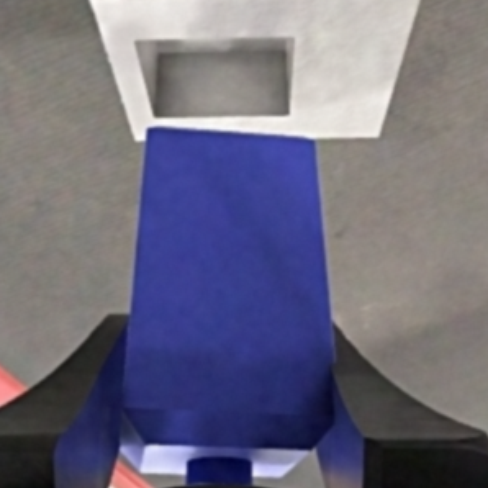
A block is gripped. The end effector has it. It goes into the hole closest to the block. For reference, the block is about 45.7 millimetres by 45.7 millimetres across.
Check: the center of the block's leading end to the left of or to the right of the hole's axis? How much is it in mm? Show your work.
Leading end at [221, 169], hole at [217, 81]
Gap along the axis ≈ 31.4 mm
Pushed straight in, it lands at [222, 78]
Its miss has a component of 4.3 px to the right
Scale that way ≈ 3.12 px/mm
Offset = 4.3 / 3.12 = 1.4 mm
Final answer: right, 1.4 mm
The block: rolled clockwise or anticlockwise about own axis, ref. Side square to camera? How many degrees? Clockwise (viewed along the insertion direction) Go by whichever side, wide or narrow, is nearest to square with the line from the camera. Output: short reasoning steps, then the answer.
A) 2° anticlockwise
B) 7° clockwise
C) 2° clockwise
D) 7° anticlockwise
Across its leading end, its midline runs from [145, 164] to [296, 174]
Square to the camera, that would run from [145, 168] to [297, 170]
So it's rolled about 7° clockwise
Final answer: B
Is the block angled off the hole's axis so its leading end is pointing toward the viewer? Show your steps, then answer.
Leading end at [221, 169]
50 mm back along its center line: [220, 347]
If it were straight, that would be at [220, 351]
The difference has a component of 3.7 px toward the viewer
At about 0.85 px/mm, that's 3.7 / 0.85 = 4.4 mm
Its back end leans asin(4.4 / 50) = 5° that way, so its leading end points away from the viewer
Final answer: no
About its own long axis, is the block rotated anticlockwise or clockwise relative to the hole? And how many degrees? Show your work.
Across its leading end, its midline runs from [145, 164] to [296, 174]
Matched to the hole, that would run from [146, 170] to [298, 168]
So it's rolled about 10° clockwise
Final answer: clockwise, 10°
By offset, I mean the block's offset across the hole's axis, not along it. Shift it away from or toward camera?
Away
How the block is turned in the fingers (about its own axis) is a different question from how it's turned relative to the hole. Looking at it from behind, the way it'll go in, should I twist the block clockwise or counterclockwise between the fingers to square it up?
counterclockwise
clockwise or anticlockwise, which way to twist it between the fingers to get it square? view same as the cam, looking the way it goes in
anticlockwise
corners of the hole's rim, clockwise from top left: [133, 40], [295, 36], [289, 115], [153, 118]
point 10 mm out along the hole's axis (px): [217, 108]
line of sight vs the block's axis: 60°
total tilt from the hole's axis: 5°
